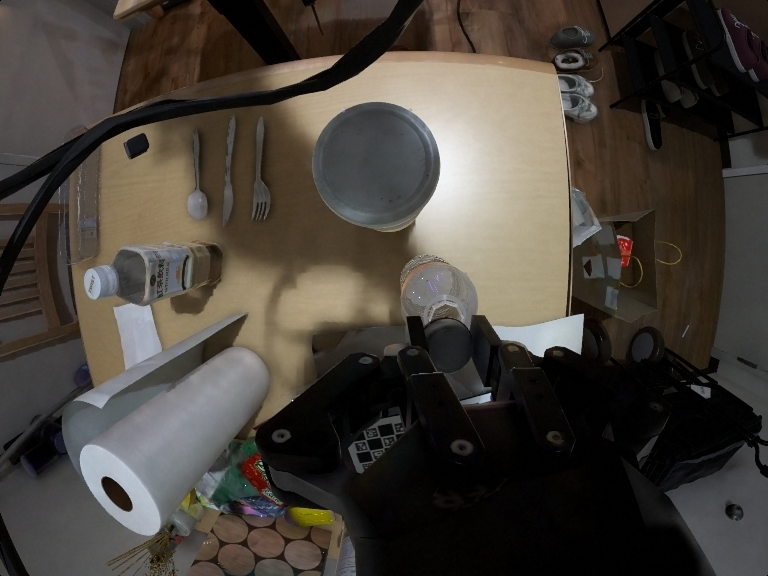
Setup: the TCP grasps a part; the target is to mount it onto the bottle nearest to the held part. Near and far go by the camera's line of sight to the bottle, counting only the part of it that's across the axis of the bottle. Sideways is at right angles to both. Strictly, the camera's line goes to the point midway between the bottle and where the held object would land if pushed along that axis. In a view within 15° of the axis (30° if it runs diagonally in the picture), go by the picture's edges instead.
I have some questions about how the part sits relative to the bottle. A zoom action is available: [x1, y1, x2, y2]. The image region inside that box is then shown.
[380, 260, 500, 380]
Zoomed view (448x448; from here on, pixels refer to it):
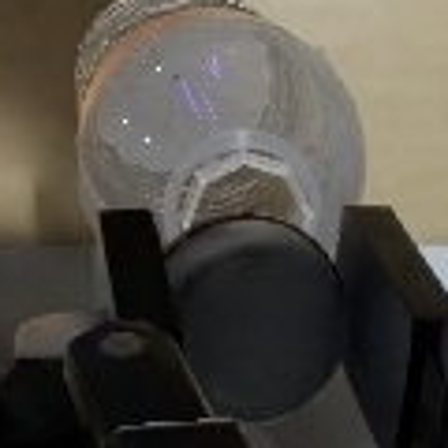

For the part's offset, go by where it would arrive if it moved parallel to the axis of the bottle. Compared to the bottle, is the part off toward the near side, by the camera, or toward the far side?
Toward the near side, 4.4 mm.

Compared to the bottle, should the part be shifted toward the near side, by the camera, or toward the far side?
Toward the far side, 4.4 mm.

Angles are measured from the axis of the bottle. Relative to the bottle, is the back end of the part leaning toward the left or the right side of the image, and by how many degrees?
Toward the right side, 5 degrees

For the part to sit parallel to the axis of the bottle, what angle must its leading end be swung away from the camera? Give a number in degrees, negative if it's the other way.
-4

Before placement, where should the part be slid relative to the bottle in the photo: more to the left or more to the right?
It should be slid more to the right.

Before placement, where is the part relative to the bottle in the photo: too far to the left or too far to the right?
It's too far to the left.

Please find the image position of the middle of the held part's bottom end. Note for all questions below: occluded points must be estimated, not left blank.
[241, 315]

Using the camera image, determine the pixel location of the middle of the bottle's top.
[248, 221]

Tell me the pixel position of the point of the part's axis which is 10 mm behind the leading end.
[254, 332]

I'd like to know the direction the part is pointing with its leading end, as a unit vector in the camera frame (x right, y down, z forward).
[0.00, -0.06, 1.00]

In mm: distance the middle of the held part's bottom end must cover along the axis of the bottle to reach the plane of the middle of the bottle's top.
56.3 mm

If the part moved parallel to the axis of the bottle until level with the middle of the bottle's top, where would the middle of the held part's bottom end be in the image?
[203, 217]

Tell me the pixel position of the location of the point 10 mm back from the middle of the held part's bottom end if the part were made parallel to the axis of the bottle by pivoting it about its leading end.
[250, 339]
